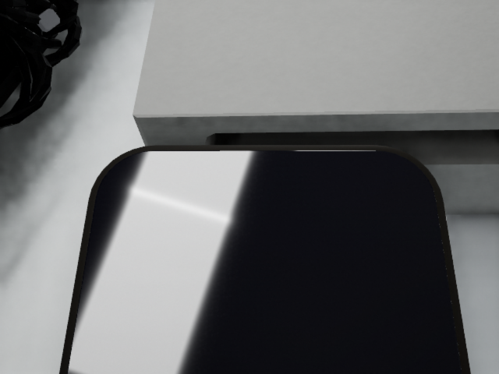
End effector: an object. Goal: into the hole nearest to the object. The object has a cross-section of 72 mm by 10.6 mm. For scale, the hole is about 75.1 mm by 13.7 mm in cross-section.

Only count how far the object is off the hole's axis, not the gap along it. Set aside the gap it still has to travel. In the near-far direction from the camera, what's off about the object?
It's too near the camera.
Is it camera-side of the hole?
Yes.
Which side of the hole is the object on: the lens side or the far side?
the lens side
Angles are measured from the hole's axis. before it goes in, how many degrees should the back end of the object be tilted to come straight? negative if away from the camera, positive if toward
+7.9°
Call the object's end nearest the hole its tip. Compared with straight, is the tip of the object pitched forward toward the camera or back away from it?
The tip is pitched forward toward the camera.
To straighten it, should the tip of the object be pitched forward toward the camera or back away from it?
The tip should be pitched back away from the camera.
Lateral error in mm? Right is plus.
-22.6 mm
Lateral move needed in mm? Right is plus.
22.6 mm
